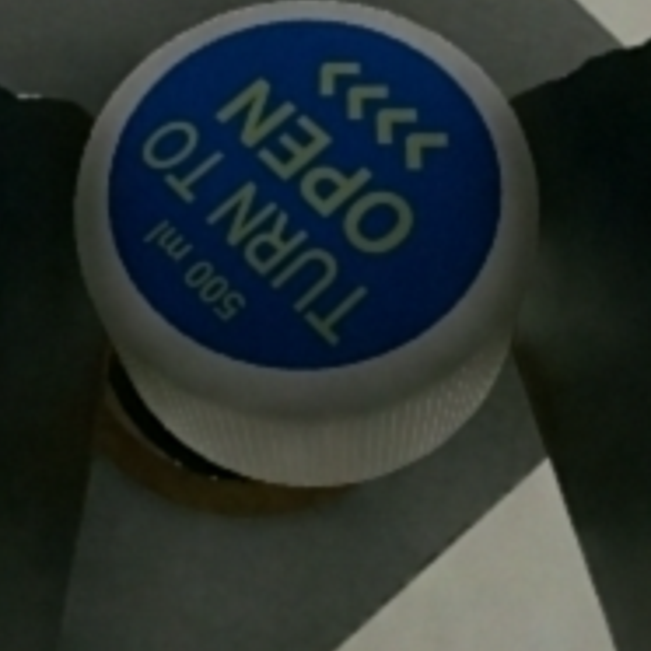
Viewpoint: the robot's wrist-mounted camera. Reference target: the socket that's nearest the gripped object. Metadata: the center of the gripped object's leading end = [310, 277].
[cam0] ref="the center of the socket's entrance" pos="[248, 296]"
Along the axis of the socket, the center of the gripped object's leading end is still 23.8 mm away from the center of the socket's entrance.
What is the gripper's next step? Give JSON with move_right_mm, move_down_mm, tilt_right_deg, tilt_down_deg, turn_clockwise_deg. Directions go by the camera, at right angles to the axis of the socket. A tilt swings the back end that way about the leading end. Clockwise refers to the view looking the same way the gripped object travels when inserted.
{"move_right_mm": -6.6, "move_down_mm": -2.7, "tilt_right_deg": 0, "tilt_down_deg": 13, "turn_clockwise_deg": 0}
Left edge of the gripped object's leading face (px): [111, 280]
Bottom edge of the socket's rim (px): [248, 481]
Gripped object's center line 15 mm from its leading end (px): [302, 183]
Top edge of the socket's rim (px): [248, 130]
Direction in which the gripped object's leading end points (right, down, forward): [0.08, 0.56, 0.82]
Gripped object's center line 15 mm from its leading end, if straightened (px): [303, 233]
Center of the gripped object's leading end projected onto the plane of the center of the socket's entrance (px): [318, 324]
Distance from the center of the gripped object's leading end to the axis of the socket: 7.1 mm
